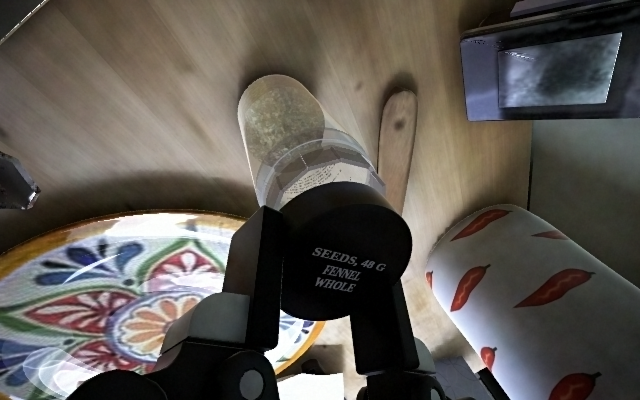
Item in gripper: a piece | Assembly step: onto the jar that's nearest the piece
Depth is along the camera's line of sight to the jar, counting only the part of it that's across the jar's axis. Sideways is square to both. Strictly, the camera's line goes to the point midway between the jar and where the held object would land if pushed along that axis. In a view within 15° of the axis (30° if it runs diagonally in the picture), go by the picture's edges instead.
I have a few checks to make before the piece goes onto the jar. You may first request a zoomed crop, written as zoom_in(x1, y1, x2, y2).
zoom_in(240, 130, 450, 340)
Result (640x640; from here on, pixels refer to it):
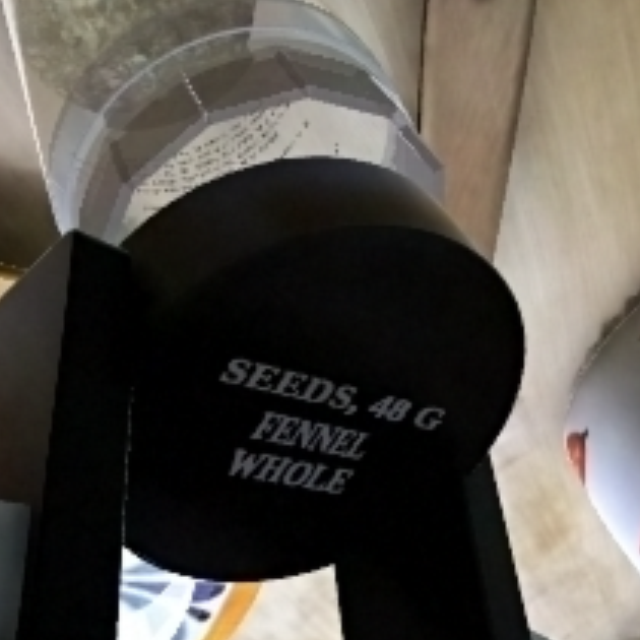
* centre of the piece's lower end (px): (276, 343)
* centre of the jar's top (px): (278, 255)
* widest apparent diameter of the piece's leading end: 426 px
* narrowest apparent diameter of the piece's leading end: 311 px
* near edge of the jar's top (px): (209, 115)
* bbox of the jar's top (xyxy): [94, 89, 444, 389]
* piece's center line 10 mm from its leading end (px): (307, 404)
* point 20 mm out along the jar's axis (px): (349, 383)
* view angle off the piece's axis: 44 degrees
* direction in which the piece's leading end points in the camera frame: [-0.29, -0.51, 0.81]
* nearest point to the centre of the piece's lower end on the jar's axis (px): (292, 281)
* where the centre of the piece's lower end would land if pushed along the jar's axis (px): (263, 316)
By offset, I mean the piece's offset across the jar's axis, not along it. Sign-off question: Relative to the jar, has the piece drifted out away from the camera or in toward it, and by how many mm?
Out away from the camera, 7.5 mm
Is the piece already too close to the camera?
No
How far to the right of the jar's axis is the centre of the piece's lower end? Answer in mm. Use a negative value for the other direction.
-4.7
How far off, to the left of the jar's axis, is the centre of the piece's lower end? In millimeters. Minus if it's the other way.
4.7
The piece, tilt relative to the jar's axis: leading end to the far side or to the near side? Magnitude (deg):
4 degrees to the far side
